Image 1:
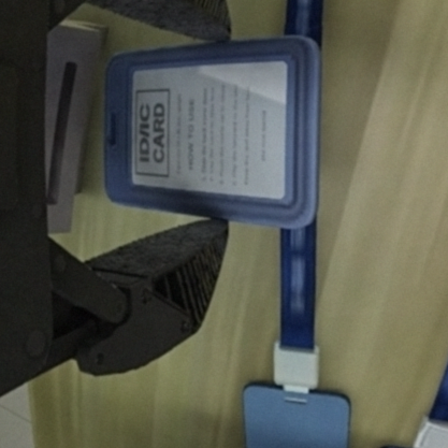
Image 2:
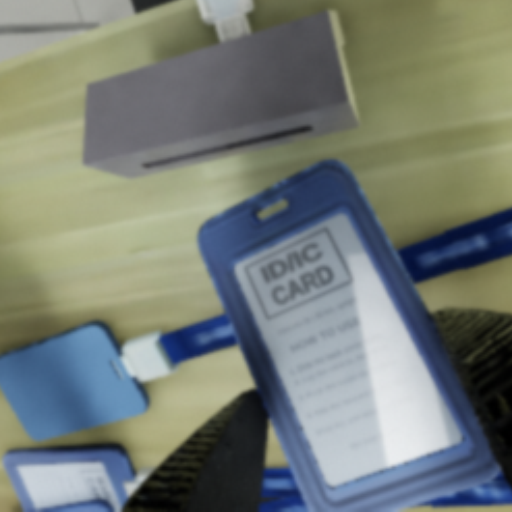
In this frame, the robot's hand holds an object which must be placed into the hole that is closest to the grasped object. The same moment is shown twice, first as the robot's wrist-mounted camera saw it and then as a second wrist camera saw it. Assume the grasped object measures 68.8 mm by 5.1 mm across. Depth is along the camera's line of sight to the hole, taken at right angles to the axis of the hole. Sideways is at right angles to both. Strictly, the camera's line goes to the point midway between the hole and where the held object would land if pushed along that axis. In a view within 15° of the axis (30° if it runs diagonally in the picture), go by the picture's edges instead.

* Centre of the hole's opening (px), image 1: (59, 135)
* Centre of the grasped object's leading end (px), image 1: (106, 128)
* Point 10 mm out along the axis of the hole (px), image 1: (67, 141)
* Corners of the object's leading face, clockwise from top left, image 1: (104, 62), (112, 63), (111, 193), (103, 194)
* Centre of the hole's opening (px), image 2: (222, 148)
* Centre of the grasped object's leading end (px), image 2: (263, 191)
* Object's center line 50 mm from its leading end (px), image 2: (323, 317)
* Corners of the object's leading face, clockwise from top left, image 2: (197, 224), (330, 155), (331, 155), (202, 222)
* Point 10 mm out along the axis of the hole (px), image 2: (225, 174)
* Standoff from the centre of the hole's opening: 15 mm
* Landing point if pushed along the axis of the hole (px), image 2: (258, 154)
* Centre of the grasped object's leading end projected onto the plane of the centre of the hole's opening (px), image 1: (93, 120)
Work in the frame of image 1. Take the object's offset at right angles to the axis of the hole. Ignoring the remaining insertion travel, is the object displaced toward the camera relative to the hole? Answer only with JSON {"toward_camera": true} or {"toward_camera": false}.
{"toward_camera": false}
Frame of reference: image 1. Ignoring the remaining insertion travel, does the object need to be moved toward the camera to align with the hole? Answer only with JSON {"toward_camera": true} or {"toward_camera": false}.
{"toward_camera": true}
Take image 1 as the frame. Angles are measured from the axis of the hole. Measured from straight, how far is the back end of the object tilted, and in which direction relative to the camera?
4°, away from the camera
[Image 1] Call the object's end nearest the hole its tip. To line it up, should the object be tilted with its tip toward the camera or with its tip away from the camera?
Tilt it 4° with its tip away from the camera.
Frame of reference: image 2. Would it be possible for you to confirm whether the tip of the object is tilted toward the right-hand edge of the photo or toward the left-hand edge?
It is tilted toward the left-hand edge.
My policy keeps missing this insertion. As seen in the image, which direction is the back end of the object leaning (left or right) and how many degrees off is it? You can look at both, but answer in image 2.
Right, 19 degrees
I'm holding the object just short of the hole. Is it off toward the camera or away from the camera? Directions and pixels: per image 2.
It's off away from the camera.
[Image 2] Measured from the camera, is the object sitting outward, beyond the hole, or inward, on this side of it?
Outward
